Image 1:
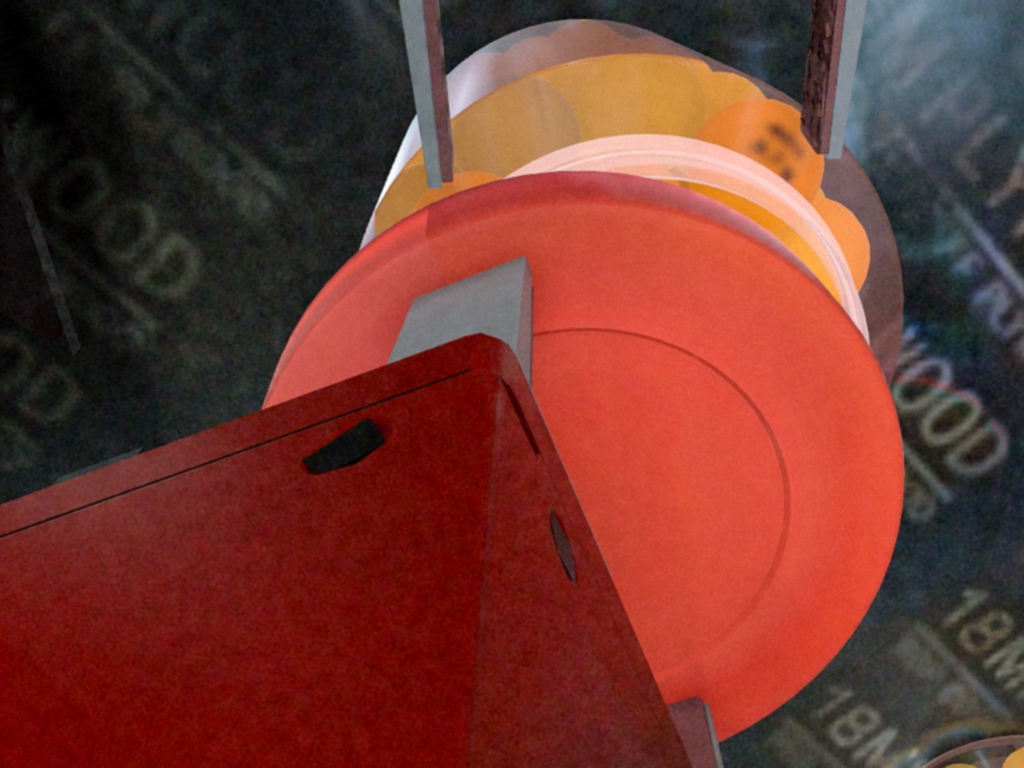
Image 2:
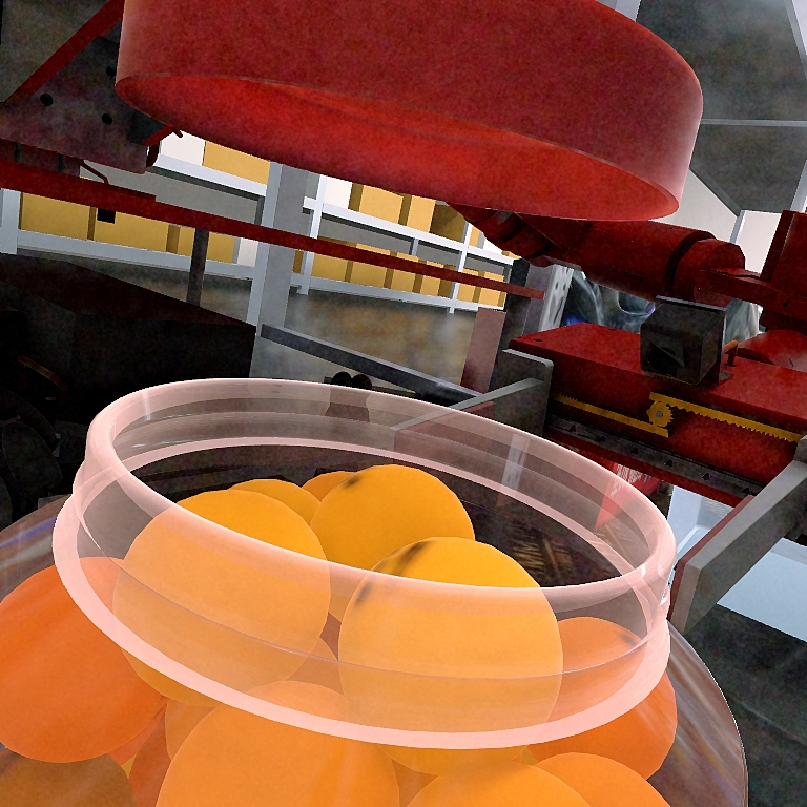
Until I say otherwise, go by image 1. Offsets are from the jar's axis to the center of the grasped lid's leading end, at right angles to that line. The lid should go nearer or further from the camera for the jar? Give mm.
Further, 15.3 mm.
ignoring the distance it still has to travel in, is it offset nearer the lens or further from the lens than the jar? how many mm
nearer the lens, 15.3 mm
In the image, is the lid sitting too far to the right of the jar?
No
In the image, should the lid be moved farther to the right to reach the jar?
Yes
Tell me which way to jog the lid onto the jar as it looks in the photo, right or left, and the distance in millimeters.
Right, 21.7 millimeters
